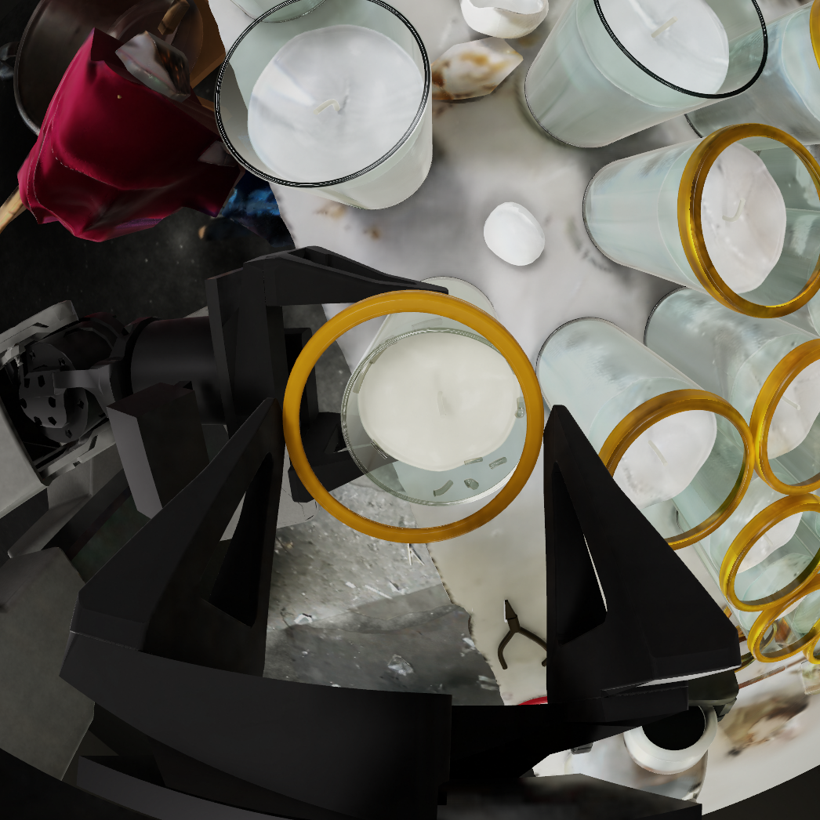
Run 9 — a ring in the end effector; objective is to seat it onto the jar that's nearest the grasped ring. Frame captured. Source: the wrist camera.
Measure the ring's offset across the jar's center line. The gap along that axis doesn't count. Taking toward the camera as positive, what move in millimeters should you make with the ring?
-11.6 mm
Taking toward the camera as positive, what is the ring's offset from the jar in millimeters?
11.6 mm
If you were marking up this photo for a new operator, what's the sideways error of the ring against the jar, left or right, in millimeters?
Left, 8.3 mm
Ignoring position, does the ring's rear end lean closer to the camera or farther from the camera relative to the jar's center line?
Closer
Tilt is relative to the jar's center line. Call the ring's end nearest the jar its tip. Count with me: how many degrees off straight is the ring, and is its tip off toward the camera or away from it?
7 degrees, away from the camera.
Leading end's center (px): [413, 420]
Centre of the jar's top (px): [438, 425]
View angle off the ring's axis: 17 degrees
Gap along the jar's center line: 23.9 mm
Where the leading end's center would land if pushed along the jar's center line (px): [417, 391]
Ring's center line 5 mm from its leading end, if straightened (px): [411, 427]
